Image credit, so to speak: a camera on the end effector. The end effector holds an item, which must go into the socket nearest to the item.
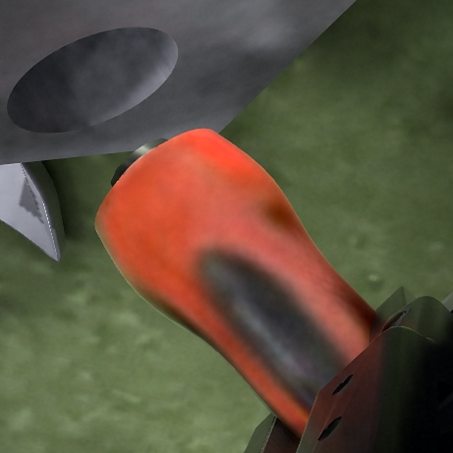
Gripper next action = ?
Swing the item's rear end 12.9 degrees left and 3.2 degrees away from the camera, pivoting on its leading end. Then push it straight in.
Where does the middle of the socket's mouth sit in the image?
[96, 83]
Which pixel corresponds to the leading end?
[141, 165]
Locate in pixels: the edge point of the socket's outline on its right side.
[177, 46]
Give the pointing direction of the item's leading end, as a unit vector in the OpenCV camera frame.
[-0.68, -0.72, 0.09]
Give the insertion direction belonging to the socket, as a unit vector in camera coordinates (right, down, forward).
[-0.50, -0.86, 0.09]
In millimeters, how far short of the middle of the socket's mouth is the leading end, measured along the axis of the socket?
18.2 mm
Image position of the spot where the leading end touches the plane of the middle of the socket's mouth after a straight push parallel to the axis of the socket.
[96, 82]
